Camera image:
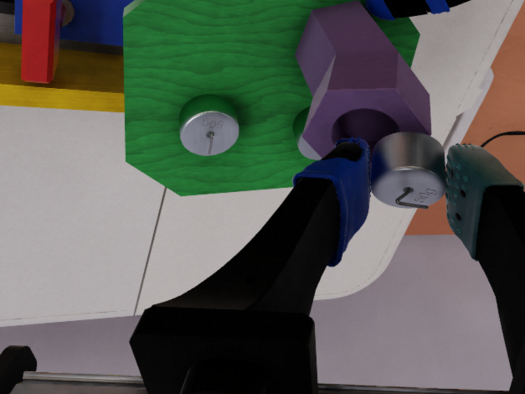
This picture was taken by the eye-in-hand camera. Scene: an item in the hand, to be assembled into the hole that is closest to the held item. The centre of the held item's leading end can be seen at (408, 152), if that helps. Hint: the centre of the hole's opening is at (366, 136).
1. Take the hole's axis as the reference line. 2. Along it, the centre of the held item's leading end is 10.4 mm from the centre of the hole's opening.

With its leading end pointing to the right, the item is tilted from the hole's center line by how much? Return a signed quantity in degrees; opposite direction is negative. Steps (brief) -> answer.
Leading end at (408, 152)
20 mm back along its center line: (408, 204)
If it were straight, that would be at (408, 195)
The difference has a component of 1.2 px to the right
At about 3.2 px/mm, that's 1.2 / 3.2 = 0.4 mm
Its tail end leans asin(0.4 / 20) = 1° that way, so its leading end points to the left
=> -1
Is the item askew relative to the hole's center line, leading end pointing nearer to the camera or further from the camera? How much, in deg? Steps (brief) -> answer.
Leading end at (408, 152)
20 mm back along its center line: (408, 204)
If it were straight, that would be at (408, 195)
The difference has a component of 10.4 px further from the camera
At about 2.27 px/mm, that's 10.4 / 2.27 = 4.6 mm
Its tail end leans asin(4.6 / 20) = 13° that way, so its leading end points nearer to the camera
=> 13° nearer
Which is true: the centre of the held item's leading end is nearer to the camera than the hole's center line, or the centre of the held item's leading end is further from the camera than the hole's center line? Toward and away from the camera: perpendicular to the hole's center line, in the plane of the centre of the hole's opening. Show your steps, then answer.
Leading end at (408, 152), hole at (366, 136)
Gap along the axis ≈ 10.4 mm
Pushed straight in, it lands at (408, 133)
Its miss has a component of 6.3 px nearer to the camera
Scale that way ≈ 2.15 px/mm
Offset = 6.3 / 2.15 = 2.9 mm
=> nearer
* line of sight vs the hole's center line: 40°
